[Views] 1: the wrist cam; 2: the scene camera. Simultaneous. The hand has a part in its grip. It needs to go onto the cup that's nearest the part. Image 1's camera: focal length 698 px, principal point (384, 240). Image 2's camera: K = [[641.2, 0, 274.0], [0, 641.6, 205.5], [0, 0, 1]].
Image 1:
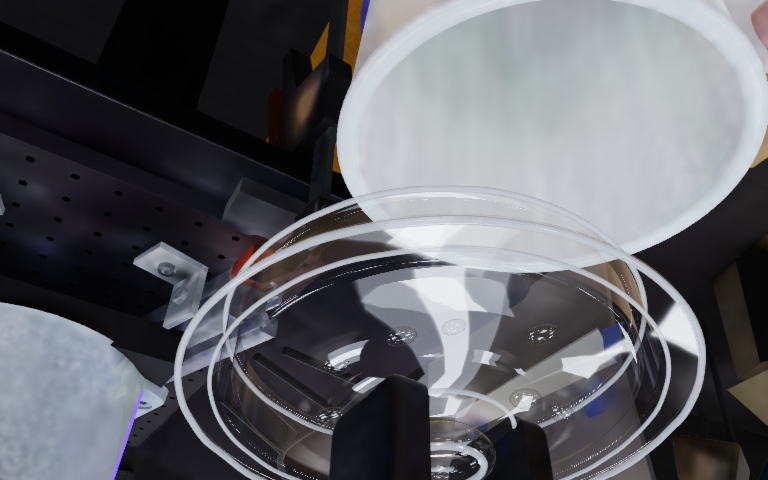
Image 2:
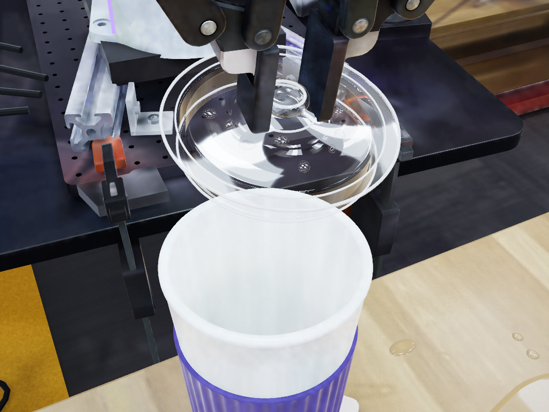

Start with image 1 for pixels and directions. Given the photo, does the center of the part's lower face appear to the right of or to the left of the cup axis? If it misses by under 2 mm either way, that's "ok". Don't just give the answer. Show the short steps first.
Leading end at (432, 340), cup at (542, 161)
Gap along the axis ≈ 38.8 mm
Pushed straight on, it lands at (434, 190)
Its miss has a component of 109.0 px to the left
Scale that way ≈ 4.52 px/mm
Offset = 109.0 / 4.52 = 24.1 mm
Answer: Left
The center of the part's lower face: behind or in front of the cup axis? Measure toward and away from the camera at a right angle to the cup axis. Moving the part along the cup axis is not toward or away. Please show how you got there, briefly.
Image 1: leading end at (432, 340), cup at (542, 161)
Image 2: leading end at (277, 145), cup at (265, 255)
Let g be the gap along the axis, d the offset away from image 1's camera, and s the offset to the right in image 1
s ≈ -24.1 mm
In image 1 it looks 32.4 mm out along the axis: 0.74 g + 0.66 d + 0.07 s = 32.4
In image 2 it looks 5.0 mm across the axis (right is positive): -0.87 d - 0.49 s = 5.0
Solving: g = 39.1 mm, d = 7.8 mm
Answer: Behind
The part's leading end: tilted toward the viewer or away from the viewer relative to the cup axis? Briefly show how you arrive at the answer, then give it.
If it were straight, the part would be seen about 62° from end-on
It's seen about 53° from end-on
Its back end leans 62 - 53 = 9° toward the viewer, so its leading end points away from the viewer
Answer: Away
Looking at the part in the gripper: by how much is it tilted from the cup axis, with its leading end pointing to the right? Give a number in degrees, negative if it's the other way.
-4
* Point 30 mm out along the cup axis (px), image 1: (554, 277)
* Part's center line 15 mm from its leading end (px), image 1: (436, 407)
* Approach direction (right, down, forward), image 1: [0.05, -0.81, 0.59]
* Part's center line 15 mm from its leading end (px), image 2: (281, 117)
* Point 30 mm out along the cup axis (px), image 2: (265, 201)
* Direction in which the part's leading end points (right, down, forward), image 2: [-0.10, 0.65, 0.76]
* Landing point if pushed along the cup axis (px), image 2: (276, 215)
